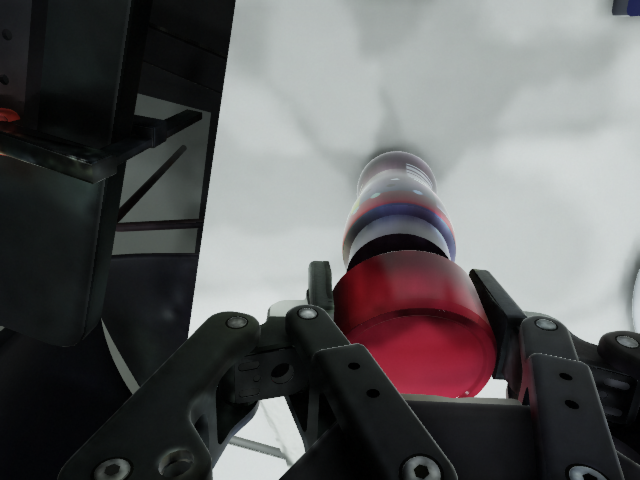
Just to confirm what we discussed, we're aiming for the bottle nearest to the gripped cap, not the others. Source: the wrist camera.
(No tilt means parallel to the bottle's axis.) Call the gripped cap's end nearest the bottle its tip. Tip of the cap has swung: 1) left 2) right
1
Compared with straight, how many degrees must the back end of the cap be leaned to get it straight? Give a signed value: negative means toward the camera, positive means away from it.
-7°
